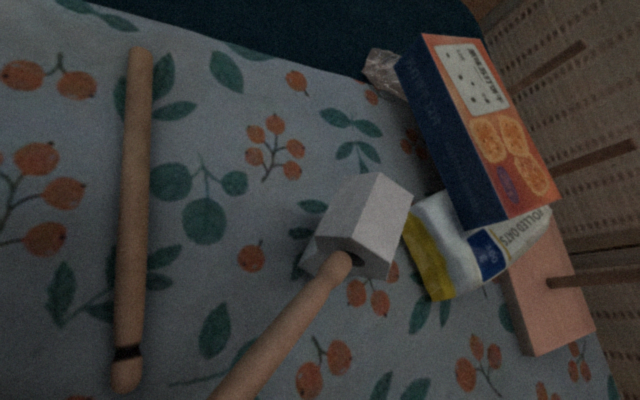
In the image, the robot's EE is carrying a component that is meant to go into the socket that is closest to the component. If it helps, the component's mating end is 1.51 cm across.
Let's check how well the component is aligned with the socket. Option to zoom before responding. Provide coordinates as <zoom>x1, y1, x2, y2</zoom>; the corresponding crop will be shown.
<zoom>220, 160, 400, 340</zoom>
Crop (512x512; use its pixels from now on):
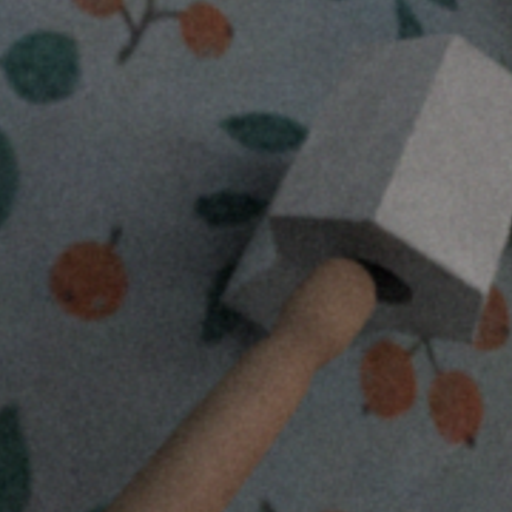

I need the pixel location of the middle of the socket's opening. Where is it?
x=371, y=281

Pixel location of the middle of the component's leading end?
x=361, y=267

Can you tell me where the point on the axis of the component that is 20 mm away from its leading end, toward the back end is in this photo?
x=300, y=342

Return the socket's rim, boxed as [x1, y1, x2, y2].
[331, 256, 412, 304]

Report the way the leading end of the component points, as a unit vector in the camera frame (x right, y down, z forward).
[0.63, -0.65, 0.42]

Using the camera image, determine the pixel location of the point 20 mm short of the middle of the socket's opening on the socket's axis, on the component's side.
x=337, y=363

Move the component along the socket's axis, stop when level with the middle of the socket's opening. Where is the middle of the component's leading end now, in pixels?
x=367, y=251

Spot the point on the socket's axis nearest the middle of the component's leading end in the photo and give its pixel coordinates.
x=365, y=296

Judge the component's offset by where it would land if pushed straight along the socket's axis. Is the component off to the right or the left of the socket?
It's off to the left.

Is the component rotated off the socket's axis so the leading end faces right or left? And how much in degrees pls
14 degrees right

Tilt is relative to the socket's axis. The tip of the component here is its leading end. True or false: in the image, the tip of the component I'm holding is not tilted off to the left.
True

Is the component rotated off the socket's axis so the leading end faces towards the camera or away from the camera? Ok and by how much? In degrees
2 degrees towards

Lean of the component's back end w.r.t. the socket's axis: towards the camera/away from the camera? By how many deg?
2 degrees away

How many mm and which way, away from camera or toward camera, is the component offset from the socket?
14 mm toward the camera.
